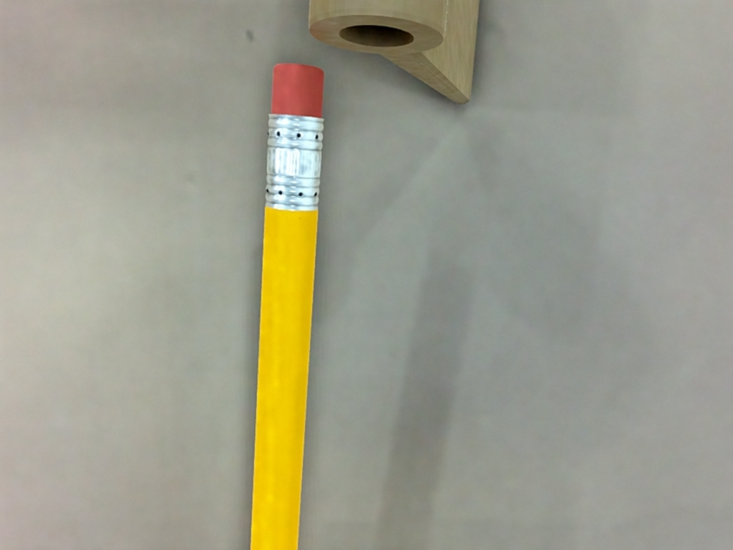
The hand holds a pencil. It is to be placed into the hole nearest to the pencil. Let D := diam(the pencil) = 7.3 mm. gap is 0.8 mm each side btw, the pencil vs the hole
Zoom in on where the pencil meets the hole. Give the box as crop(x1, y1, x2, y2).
crop(130, 10, 450, 330)
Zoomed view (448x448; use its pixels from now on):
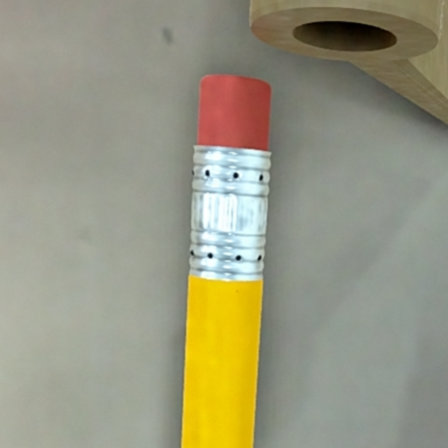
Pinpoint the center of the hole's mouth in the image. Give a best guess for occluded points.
(344, 37)
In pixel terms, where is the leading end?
(236, 79)
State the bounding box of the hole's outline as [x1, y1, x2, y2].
[292, 21, 397, 51]
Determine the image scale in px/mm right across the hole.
11.9
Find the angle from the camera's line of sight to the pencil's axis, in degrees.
83°
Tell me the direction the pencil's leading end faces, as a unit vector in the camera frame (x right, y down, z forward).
[0.08, -0.97, -0.21]
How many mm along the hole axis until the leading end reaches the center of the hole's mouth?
2.5 mm
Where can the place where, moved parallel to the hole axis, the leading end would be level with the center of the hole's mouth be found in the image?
(237, 51)
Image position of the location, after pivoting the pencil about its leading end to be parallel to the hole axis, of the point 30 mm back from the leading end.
(219, 396)
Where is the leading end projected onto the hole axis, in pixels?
(342, 67)
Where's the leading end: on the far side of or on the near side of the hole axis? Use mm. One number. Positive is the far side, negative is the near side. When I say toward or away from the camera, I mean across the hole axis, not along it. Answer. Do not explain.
8.0
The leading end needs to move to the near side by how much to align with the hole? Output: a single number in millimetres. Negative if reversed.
8.0
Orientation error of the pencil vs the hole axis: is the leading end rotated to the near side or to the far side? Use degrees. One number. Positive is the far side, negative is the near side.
-5
